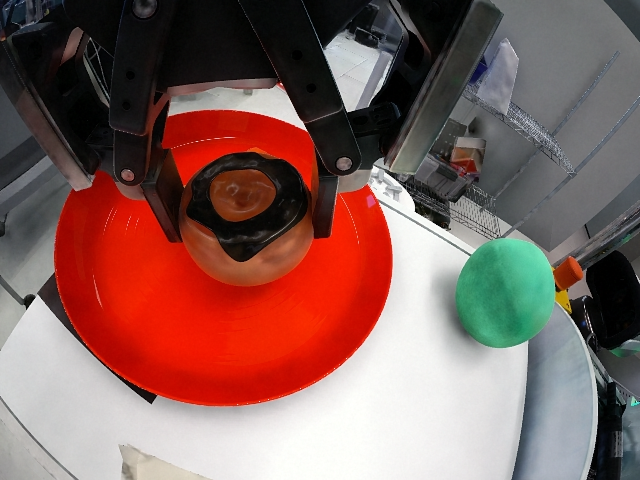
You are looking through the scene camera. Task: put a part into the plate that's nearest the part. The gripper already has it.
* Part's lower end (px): (248, 229)
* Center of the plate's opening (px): (226, 211)
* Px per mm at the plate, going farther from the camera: 1.6
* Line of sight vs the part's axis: 39 degrees
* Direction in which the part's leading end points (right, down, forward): [-0.07, 0.59, 0.80]
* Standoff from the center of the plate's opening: 6.3 mm
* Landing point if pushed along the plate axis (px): (247, 237)

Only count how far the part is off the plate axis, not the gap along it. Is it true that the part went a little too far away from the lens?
No

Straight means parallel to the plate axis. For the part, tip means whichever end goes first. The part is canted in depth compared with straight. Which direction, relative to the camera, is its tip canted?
Toward the camera

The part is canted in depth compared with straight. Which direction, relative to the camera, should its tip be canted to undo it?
Away from the camera

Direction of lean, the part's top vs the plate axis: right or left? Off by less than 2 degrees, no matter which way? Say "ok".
Left

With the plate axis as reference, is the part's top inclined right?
No
